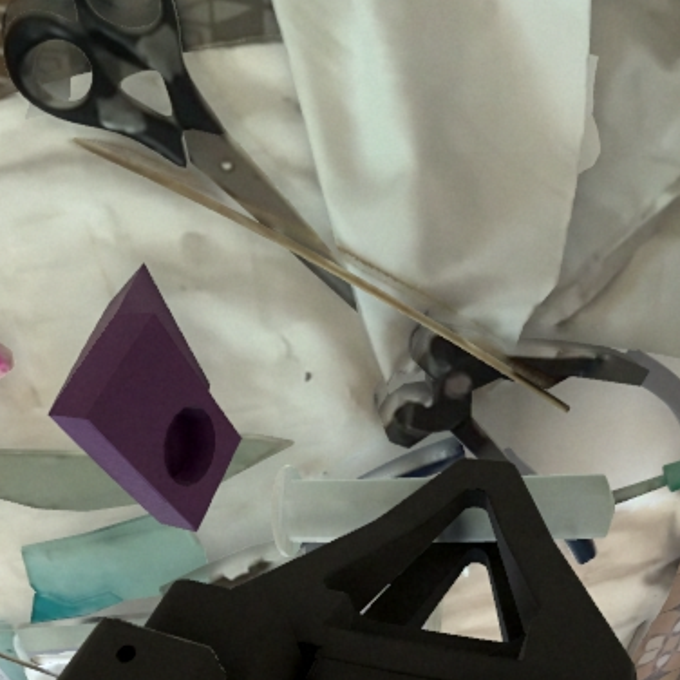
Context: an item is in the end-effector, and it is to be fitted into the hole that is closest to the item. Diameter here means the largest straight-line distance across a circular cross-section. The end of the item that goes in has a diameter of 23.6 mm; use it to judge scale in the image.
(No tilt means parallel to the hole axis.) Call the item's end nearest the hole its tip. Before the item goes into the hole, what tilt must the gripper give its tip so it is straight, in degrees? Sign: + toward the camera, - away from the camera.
-11°
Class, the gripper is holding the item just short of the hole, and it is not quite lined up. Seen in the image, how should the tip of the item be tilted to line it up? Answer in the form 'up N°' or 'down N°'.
up 9°
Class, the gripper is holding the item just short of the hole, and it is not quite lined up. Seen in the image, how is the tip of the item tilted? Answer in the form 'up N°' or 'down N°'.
down 9°
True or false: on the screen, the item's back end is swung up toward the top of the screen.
True
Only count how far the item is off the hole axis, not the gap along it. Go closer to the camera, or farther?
Farther.
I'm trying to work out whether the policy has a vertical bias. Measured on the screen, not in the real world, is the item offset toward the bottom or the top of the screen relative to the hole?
Bottom
